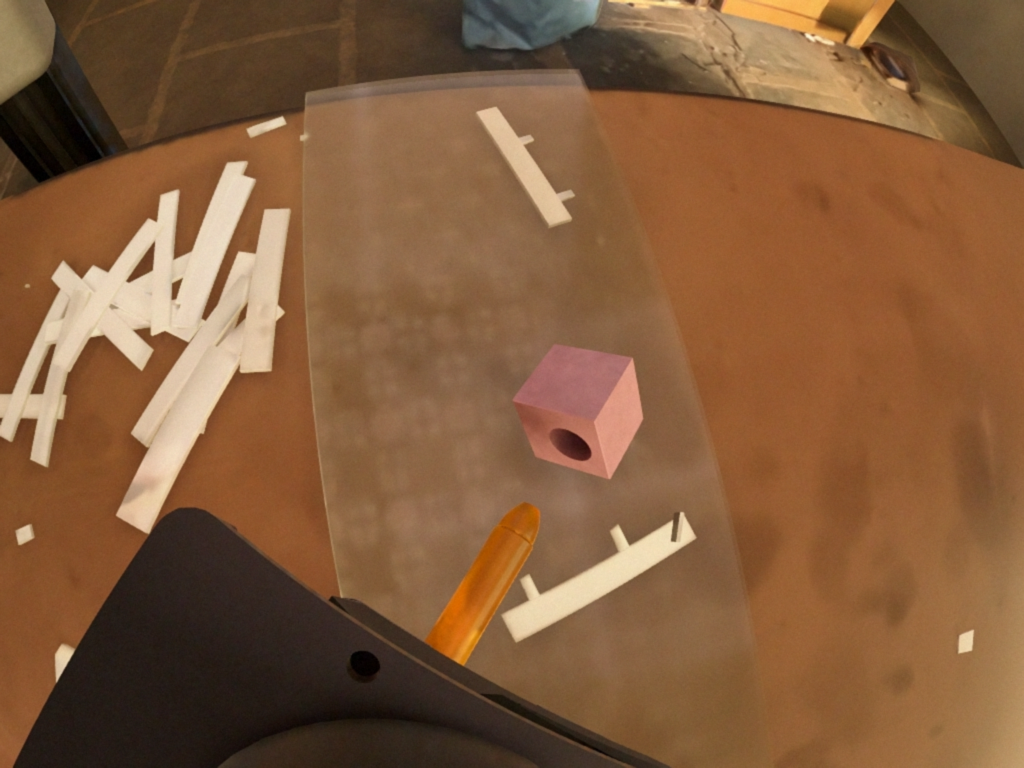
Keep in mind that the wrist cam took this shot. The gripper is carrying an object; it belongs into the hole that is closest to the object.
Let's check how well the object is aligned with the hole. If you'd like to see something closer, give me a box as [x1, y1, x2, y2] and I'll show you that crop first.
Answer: [410, 370, 730, 690]
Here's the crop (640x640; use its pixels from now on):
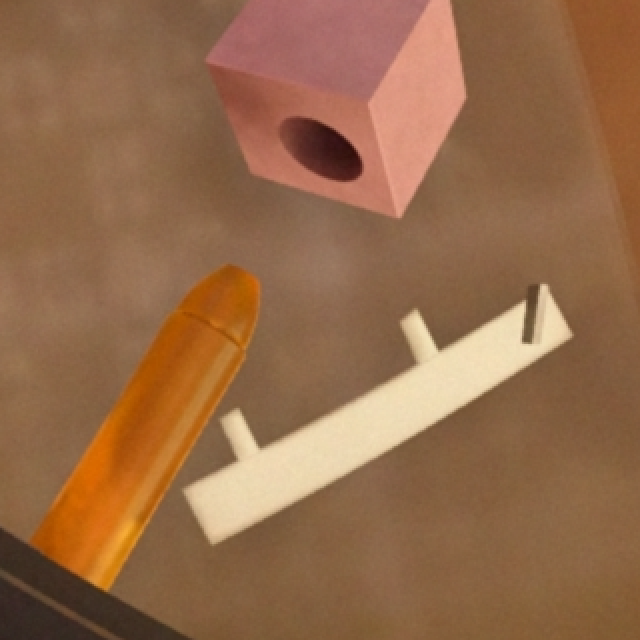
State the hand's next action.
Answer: Swing the object's rear end 3 deg left and 5 deg to the near side, pivoting on its leading end. Then push it straight in.
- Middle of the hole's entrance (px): (320,150)
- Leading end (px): (242,274)
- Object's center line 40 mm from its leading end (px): (114,491)
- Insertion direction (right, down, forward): [0.52, -0.67, 0.52]
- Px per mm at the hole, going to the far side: 2.9
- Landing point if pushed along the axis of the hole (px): (322,150)
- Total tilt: 6 deg
